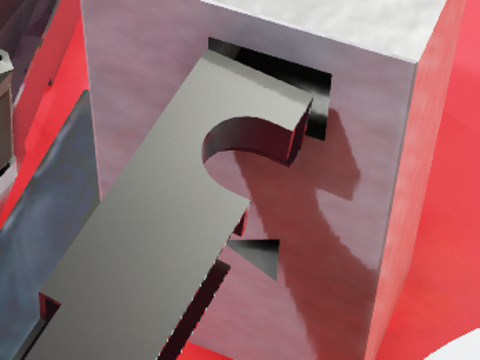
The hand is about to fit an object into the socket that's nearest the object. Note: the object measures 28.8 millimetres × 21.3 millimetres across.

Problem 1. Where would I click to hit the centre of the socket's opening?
(267, 89)

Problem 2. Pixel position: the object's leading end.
(255, 98)

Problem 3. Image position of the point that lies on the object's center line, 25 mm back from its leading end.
(209, 169)

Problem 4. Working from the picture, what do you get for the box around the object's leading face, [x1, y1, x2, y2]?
[200, 48, 314, 147]

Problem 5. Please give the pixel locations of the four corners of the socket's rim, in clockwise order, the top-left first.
(208, 36), (332, 74), (324, 141), (208, 103)

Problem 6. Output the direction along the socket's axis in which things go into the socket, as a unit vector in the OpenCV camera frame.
[0.43, -0.68, 0.60]

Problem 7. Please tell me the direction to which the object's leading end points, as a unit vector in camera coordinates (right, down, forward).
[0.49, -0.68, 0.55]

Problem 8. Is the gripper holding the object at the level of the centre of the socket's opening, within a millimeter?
No

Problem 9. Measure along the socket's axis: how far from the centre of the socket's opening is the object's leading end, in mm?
5.3 mm

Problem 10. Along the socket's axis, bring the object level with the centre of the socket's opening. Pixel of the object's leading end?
(263, 84)

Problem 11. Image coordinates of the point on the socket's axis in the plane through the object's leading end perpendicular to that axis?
(259, 103)

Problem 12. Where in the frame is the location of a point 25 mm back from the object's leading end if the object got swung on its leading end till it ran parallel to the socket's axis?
(215, 169)

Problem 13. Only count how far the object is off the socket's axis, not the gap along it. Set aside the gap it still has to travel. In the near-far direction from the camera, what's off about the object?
It's too near the camera.

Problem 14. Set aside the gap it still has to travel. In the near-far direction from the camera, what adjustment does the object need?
Move it farther from the camera.

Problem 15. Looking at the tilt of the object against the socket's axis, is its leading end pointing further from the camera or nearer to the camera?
Nearer

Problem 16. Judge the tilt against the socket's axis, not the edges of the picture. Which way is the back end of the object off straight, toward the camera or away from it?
Away from the camera, by 3°.

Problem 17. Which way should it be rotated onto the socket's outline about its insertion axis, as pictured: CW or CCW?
CCW

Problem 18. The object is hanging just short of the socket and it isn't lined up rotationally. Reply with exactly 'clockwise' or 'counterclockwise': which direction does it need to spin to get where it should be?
counterclockwise

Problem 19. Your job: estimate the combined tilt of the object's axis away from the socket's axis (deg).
4
